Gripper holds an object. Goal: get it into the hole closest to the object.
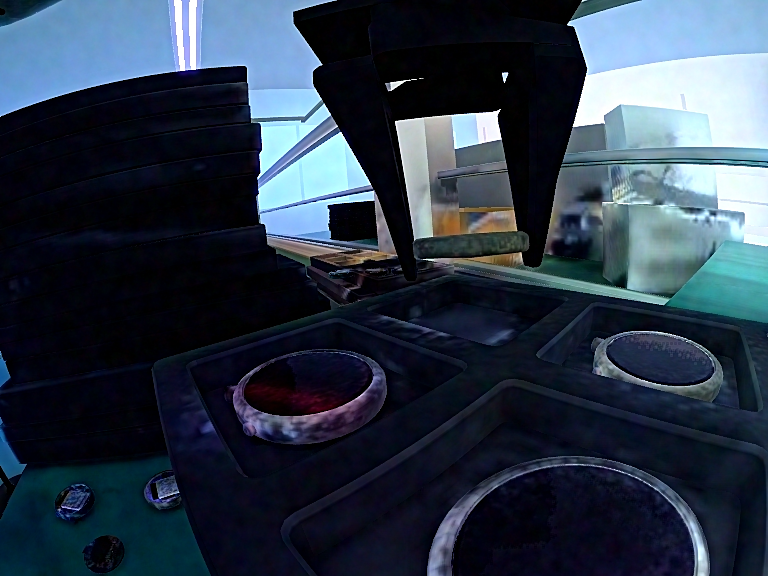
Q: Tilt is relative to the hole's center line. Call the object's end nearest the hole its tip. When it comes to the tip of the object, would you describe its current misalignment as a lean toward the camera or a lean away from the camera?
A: Toward
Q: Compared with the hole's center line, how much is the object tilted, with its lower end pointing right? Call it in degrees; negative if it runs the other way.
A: 2
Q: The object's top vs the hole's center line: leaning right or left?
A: left
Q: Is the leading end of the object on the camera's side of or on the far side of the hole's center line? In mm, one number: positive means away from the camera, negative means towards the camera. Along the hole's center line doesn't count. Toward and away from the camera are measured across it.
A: -5
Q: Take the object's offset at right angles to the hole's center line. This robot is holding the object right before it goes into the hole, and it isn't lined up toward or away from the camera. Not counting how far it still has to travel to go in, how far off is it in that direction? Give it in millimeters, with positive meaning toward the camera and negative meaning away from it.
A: +5 mm
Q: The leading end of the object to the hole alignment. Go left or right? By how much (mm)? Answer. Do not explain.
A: 1 mm left
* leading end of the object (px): [471, 256]
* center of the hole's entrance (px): [470, 303]
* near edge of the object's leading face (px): [471, 259]
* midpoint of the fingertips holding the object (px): [473, 272]
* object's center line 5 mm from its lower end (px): [470, 243]
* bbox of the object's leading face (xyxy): [414, 252, 528, 261]
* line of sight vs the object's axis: 87°
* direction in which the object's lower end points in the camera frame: [0.09, 0.99, 0.12]
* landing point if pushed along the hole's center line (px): [472, 307]
